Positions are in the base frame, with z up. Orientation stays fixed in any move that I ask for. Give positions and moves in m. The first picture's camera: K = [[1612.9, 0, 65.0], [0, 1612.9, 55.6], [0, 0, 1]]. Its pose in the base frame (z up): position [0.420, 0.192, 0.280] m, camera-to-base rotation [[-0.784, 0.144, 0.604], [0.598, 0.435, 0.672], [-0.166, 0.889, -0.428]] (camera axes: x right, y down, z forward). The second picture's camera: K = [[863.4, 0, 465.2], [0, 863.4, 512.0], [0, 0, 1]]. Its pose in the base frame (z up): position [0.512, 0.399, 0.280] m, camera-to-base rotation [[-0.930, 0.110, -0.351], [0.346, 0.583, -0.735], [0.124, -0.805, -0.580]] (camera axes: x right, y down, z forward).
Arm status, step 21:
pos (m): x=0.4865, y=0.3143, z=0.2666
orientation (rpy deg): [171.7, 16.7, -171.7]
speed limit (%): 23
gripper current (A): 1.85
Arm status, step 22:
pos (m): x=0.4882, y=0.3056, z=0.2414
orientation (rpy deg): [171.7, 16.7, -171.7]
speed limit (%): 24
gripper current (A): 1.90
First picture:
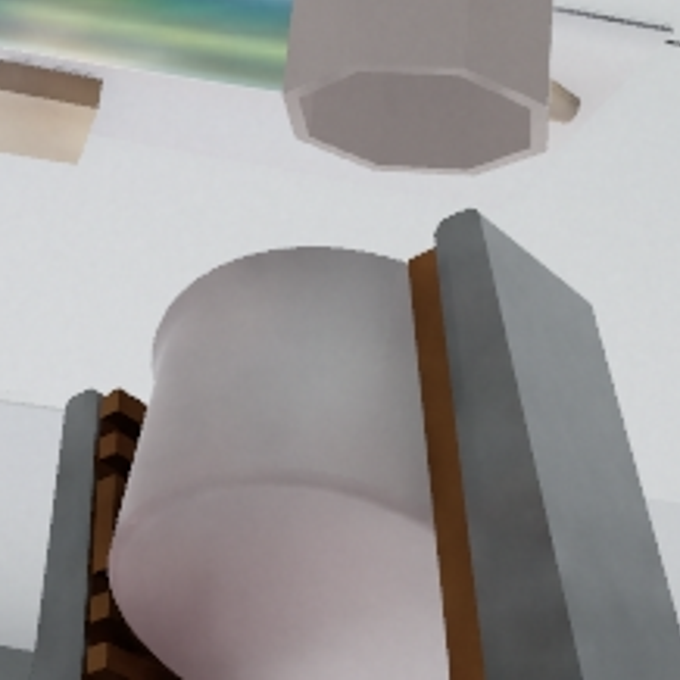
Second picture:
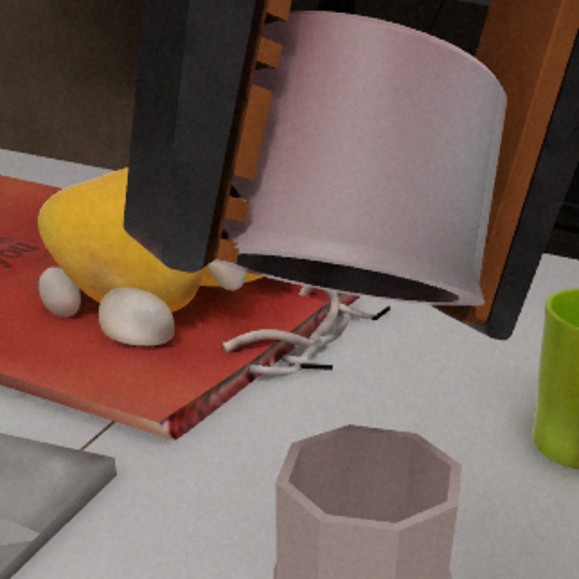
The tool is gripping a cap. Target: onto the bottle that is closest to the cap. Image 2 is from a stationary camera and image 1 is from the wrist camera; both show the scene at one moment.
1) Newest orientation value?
[171.7, 16.7, -171.7]
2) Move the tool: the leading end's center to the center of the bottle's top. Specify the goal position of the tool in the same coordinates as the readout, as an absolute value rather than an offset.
x=0.4842, y=0.3078, z=0.2164
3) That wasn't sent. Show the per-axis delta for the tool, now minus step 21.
x=0.0017, y=-0.0087, z=-0.0252
